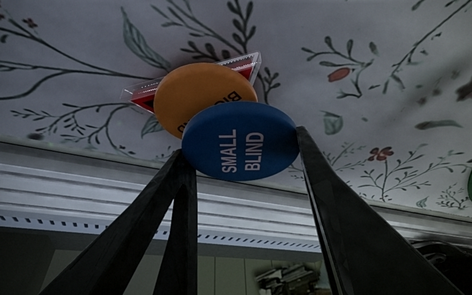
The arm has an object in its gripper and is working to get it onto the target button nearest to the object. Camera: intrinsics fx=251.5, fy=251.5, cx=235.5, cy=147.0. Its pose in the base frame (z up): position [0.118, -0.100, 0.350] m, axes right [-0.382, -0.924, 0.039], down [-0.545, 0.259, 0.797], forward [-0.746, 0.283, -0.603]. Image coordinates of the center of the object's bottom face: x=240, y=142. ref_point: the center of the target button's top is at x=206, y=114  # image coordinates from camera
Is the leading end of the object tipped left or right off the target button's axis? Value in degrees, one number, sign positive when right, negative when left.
2
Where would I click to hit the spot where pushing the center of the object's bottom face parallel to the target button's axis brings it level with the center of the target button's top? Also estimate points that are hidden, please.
x=238, y=111
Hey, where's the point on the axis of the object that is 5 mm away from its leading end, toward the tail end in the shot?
x=240, y=151
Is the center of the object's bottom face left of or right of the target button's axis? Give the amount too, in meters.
right, 0.015 m
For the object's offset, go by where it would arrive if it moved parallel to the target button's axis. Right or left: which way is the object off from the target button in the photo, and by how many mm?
Right, 15 mm
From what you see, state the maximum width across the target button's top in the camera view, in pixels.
105 px
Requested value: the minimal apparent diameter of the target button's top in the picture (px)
75 px
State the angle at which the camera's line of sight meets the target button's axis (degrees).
45°
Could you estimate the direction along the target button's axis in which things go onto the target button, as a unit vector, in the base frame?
[0.00, 0.00, -1.00]
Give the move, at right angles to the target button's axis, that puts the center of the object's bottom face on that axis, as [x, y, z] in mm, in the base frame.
[4.9, 14.3, 0.0]
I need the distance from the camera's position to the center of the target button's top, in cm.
12.1 cm
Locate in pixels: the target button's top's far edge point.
x=209, y=146
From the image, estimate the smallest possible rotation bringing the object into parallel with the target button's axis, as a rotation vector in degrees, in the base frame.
[2, 0, 0]
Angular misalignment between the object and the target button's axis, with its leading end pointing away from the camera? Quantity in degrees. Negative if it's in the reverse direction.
-1
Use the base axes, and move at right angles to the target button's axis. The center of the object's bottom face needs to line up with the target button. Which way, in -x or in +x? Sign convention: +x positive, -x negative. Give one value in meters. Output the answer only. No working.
0.005
